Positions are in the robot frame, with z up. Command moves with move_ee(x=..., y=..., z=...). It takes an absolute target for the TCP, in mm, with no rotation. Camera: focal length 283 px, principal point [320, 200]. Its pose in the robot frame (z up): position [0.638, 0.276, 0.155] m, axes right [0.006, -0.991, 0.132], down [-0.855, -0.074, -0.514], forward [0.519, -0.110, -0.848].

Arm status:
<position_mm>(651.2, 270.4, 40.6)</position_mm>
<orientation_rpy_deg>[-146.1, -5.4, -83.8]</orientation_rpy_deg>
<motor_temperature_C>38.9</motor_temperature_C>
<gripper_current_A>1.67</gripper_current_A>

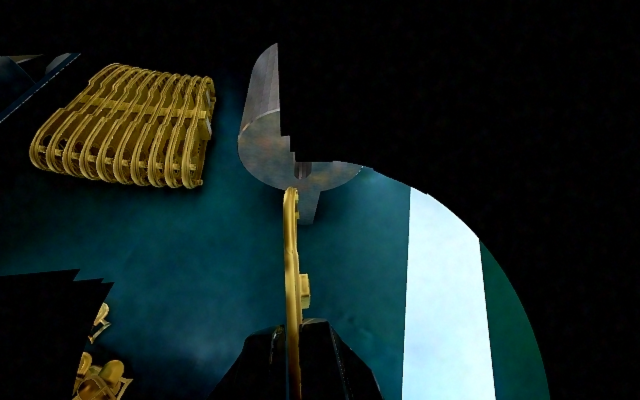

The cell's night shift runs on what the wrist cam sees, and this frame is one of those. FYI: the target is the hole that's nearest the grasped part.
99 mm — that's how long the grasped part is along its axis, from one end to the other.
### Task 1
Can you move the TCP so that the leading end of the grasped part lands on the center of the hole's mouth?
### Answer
move_ee(x=666.2, y=266.4, z=49.4)
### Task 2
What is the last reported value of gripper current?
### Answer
1.67 A
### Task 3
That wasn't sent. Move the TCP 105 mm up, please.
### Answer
move_ee(x=651.2, y=270.4, z=145.6)
